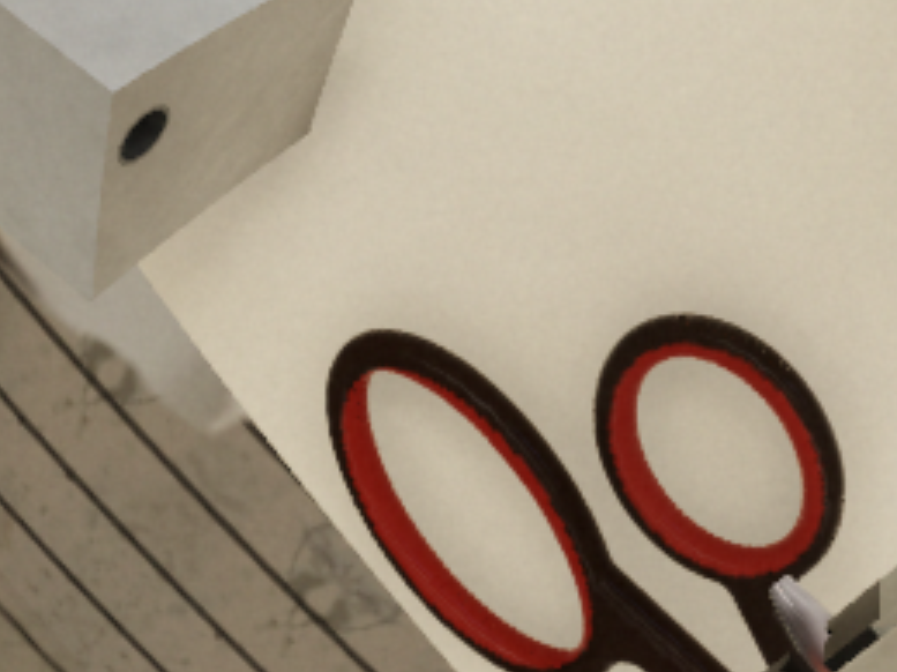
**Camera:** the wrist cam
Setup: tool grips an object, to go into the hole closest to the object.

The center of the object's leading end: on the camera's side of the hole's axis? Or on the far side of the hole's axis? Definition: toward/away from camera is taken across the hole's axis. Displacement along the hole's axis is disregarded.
Camera's side
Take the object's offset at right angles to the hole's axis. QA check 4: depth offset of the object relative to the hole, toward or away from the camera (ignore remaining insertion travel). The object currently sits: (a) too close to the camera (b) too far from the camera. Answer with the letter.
a
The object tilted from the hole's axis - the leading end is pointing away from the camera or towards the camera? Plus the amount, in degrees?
Away, 14°
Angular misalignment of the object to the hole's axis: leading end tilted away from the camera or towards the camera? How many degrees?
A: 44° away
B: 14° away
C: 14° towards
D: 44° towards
B
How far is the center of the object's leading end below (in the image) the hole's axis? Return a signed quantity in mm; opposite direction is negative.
-4.5
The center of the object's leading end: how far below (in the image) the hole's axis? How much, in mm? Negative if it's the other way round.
-4.5
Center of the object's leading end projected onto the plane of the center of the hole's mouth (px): (156, 105)
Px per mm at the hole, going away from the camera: 2.9
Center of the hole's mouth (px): (144, 134)
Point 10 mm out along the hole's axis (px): (189, 170)
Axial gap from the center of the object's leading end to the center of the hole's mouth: 116.0 mm
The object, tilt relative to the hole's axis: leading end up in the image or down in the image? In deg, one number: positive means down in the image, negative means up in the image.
-14
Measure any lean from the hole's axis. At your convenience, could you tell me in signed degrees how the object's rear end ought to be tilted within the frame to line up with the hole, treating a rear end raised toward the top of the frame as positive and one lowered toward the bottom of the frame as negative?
+14°
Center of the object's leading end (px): (777, 582)
